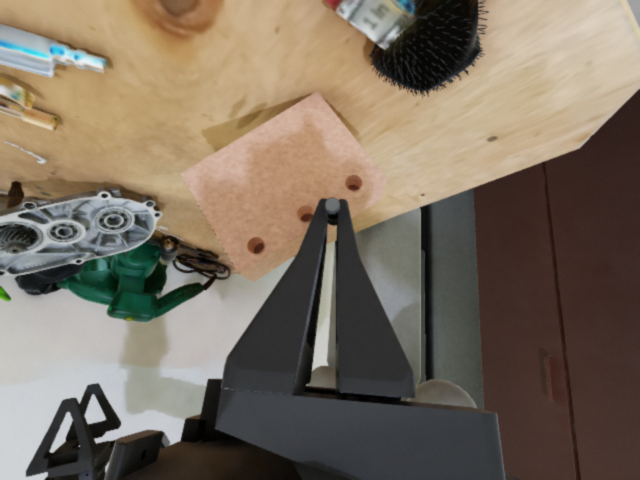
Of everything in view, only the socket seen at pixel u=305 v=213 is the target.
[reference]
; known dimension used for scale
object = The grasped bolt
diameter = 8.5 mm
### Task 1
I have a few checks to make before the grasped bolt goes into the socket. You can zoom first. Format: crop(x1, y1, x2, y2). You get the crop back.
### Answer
crop(270, 150, 410, 290)
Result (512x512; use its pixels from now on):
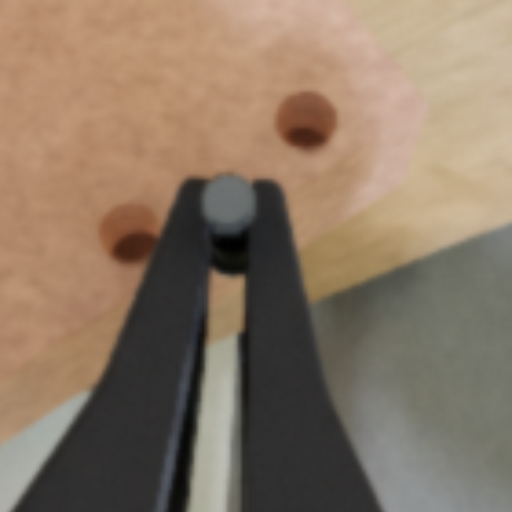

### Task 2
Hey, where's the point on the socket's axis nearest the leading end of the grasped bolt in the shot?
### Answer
[112, 177]

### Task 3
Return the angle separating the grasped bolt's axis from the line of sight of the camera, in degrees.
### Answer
7

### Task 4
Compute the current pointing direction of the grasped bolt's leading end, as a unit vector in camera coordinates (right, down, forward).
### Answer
[0.06, 0.06, 1.00]

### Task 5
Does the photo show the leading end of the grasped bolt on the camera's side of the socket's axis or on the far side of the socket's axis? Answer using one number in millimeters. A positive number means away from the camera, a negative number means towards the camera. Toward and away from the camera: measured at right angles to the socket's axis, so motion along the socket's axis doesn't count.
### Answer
-14.5

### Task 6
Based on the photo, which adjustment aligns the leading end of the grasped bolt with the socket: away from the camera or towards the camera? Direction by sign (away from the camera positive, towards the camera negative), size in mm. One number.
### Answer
+14.5

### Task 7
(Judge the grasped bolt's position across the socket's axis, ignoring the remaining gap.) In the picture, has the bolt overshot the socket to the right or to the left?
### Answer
It has overshot to the right.

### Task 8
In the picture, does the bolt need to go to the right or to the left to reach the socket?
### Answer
It needs to go to the left.

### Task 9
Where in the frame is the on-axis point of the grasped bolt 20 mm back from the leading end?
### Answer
[231, 227]

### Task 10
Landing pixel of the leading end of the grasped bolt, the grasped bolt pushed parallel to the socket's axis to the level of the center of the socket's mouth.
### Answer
[237, 295]

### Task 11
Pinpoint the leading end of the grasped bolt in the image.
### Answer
[233, 248]

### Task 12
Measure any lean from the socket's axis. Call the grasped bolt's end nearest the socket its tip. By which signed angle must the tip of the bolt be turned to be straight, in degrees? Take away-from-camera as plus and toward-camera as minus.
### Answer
-11°

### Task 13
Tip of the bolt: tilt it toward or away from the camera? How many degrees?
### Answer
Toward, 11°

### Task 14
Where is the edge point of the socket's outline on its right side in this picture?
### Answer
[161, 225]
